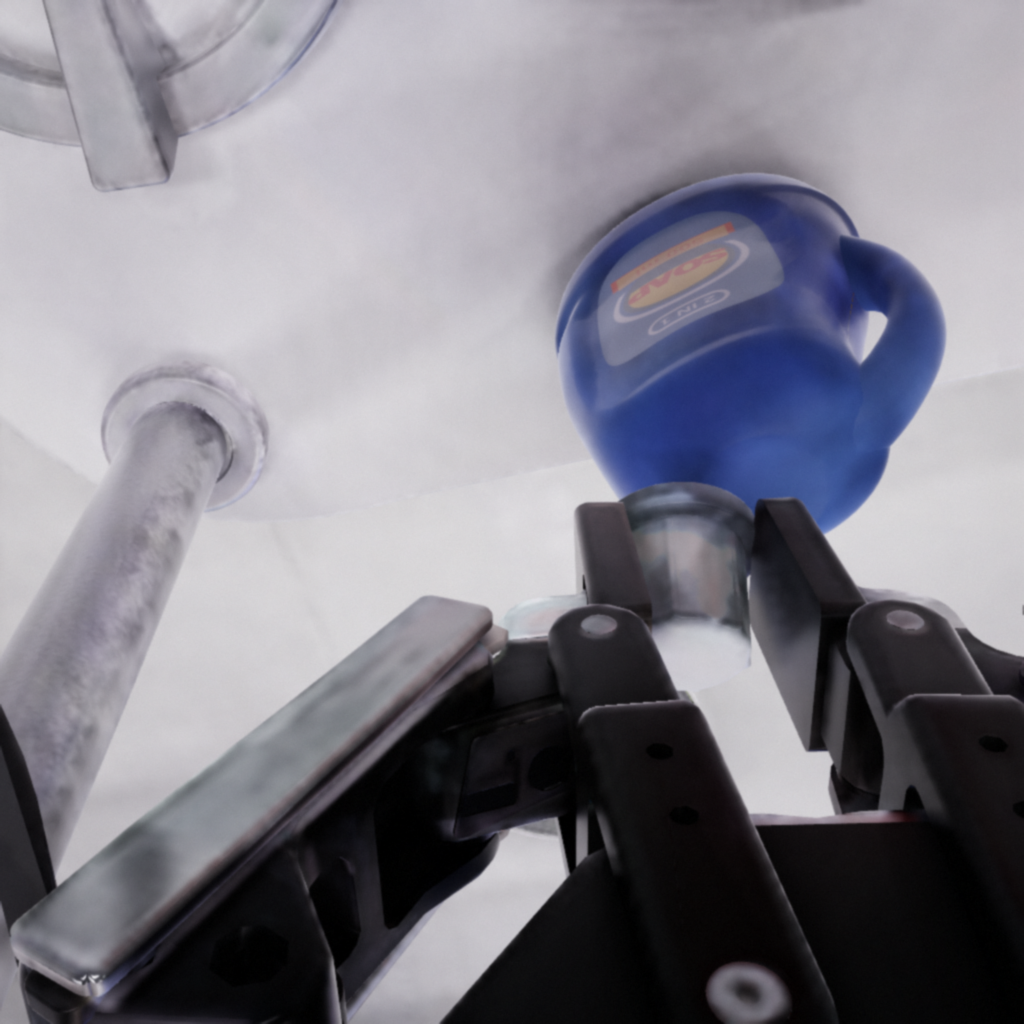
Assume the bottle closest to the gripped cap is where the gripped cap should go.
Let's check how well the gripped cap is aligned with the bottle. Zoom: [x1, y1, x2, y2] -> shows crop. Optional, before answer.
[330, 310, 890, 870]
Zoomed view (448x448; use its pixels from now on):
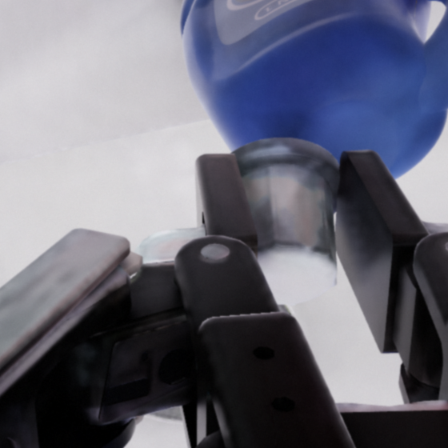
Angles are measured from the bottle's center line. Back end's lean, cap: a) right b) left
b
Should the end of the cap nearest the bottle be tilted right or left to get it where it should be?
left
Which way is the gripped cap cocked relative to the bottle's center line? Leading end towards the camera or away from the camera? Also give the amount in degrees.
towards, 14 deg
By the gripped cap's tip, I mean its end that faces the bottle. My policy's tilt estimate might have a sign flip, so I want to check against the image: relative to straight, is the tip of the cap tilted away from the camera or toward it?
The tip is tilted toward the camera.
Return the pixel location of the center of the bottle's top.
[349, 146]
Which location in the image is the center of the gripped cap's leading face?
[277, 180]
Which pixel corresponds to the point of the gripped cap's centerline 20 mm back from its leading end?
[283, 260]
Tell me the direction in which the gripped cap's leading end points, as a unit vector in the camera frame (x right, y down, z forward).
[0.04, -0.74, 0.67]
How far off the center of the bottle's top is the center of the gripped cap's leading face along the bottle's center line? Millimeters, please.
12.9 mm
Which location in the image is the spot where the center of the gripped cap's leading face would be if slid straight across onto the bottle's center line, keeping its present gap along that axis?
[361, 179]
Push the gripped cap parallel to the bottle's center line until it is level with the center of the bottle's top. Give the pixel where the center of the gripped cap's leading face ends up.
[269, 147]
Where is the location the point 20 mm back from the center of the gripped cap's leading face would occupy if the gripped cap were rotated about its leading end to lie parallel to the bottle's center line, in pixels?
[290, 240]
